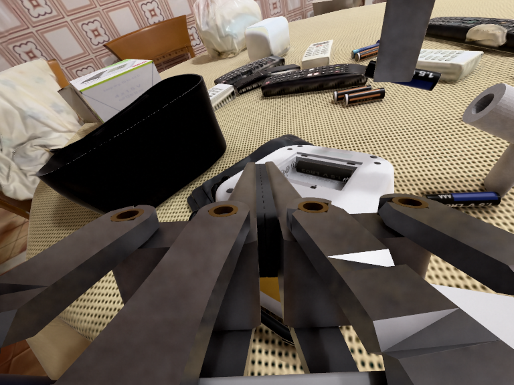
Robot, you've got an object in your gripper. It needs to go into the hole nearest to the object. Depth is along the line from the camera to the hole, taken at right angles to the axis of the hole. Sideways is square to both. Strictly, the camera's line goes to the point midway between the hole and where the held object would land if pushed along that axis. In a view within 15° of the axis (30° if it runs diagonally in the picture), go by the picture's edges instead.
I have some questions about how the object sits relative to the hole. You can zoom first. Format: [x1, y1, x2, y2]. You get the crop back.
[394, 30, 514, 150]
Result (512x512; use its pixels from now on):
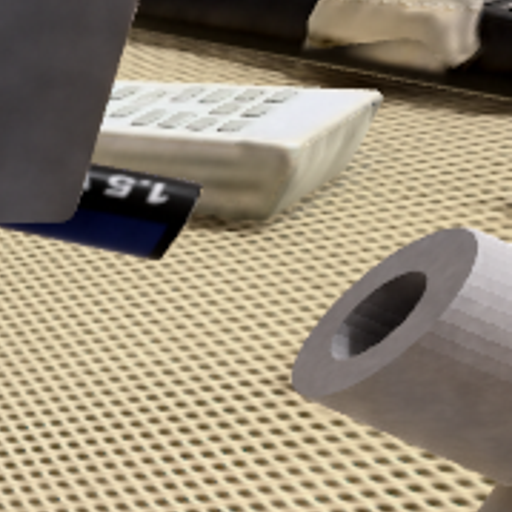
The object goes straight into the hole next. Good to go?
No. Tilt the object's rear end 11 deg up in the image and 14 deg towards the camera, pivoting on its leading end. Shift the object 1.0 mm down in the image and 2.1 mm towards the camera. Then slide it straight in.
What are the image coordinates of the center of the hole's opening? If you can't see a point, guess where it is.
(376, 315)
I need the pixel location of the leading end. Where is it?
(183, 224)
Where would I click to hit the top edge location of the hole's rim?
(421, 271)
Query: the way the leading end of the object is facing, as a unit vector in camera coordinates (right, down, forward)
[0.83, 0.42, -0.37]
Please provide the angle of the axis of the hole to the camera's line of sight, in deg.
63
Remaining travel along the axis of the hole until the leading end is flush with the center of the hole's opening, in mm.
29.5 mm
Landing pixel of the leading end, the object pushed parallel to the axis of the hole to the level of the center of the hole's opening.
(376, 305)
